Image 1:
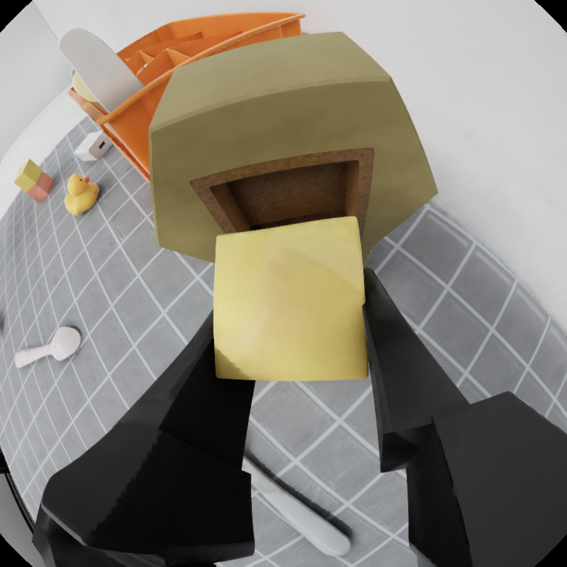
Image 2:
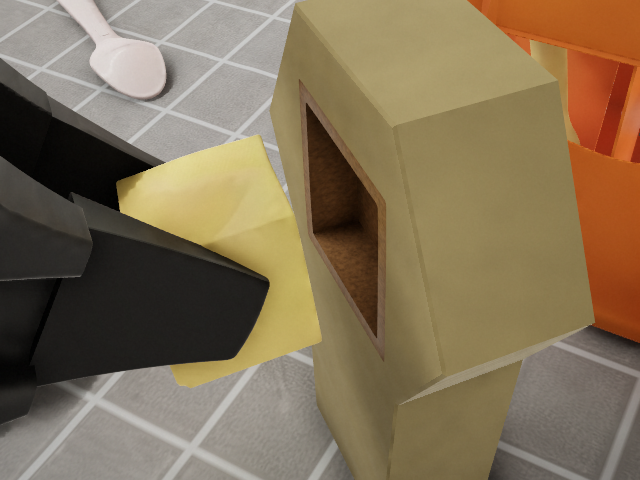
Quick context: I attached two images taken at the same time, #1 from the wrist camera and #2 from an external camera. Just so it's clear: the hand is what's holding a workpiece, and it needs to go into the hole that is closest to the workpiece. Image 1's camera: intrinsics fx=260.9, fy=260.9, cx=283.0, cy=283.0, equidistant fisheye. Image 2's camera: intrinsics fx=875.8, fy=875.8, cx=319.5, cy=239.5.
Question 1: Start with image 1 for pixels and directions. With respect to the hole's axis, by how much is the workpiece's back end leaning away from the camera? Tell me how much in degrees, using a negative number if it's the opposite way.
8
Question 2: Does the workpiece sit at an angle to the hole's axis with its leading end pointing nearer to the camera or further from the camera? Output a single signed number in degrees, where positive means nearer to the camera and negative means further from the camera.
8
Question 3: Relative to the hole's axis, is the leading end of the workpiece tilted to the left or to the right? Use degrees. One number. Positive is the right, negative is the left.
6
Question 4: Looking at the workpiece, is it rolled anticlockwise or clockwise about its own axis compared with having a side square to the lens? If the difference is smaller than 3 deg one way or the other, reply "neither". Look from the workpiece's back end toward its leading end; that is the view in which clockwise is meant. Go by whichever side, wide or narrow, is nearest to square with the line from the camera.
anticlockwise
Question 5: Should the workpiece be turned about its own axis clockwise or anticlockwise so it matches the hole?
clockwise
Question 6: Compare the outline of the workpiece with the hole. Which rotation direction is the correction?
Clockwise
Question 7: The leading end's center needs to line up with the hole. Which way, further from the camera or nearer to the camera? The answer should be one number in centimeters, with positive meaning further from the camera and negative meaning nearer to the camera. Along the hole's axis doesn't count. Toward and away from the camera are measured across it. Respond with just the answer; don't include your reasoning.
-0.02
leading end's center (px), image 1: [299, 247]
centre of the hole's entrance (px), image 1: [295, 214]
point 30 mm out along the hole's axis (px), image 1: [311, 308]
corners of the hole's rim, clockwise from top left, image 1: [208, 187], [362, 156], [353, 236], [251, 254]
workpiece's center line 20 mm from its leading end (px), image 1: [303, 317]
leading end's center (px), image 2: [294, 234]
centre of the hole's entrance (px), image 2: [341, 220]
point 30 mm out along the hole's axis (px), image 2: [216, 258]
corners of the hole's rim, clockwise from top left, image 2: [305, 101], [379, 204], [377, 339], [312, 233]
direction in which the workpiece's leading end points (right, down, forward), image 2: [0.95, -0.31, 0.08]
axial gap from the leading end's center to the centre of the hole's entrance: 1.15 cm
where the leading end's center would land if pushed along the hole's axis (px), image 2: [340, 220]
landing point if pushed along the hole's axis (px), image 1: [294, 215]
